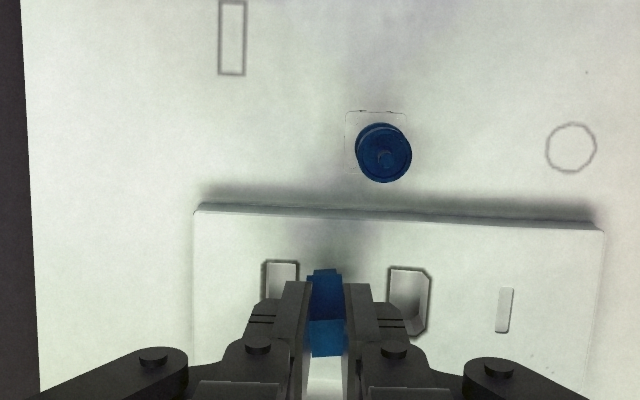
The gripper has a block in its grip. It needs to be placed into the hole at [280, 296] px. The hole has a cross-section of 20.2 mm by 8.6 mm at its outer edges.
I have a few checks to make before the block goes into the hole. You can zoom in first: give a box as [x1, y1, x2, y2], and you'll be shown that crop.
[240, 180, 460, 400]
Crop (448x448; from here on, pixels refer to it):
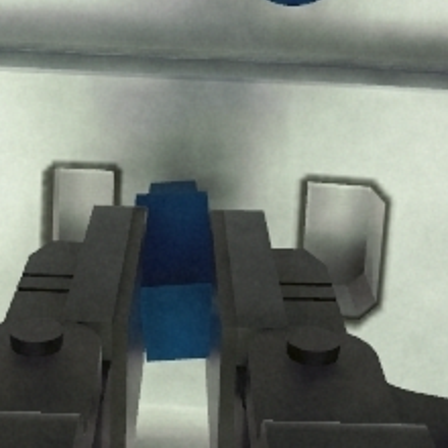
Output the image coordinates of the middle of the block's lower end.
(180, 241)
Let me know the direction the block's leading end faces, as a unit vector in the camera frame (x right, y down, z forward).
[0.01, -0.21, 0.98]
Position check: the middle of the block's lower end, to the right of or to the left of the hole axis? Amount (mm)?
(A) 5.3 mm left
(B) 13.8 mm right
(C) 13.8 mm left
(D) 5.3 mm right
B
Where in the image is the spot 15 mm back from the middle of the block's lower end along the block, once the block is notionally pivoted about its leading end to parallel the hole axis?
(180, 284)
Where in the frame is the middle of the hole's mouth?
(81, 237)
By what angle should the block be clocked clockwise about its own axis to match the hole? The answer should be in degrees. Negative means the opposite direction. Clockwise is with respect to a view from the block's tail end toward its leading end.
9
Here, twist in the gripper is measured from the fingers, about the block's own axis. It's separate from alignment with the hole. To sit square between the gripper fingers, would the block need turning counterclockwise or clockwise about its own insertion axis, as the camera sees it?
Clockwise
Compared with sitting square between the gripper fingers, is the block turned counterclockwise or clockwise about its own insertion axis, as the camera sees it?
Counterclockwise
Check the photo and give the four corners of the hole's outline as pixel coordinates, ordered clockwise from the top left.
(53, 168), (114, 170), (109, 305), (49, 302)
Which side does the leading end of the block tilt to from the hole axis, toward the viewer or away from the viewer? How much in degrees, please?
0°
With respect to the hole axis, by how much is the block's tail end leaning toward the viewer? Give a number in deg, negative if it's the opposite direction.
0
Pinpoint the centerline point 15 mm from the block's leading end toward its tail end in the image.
(180, 284)
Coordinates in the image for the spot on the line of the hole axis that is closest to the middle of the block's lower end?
(79, 245)
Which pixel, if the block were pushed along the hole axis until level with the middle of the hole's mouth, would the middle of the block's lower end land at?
(179, 233)
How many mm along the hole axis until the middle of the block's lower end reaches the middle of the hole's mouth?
3.1 mm
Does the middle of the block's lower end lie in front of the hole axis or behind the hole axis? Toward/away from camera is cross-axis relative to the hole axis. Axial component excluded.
In front
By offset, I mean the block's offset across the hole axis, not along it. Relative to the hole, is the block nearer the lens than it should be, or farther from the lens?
Nearer
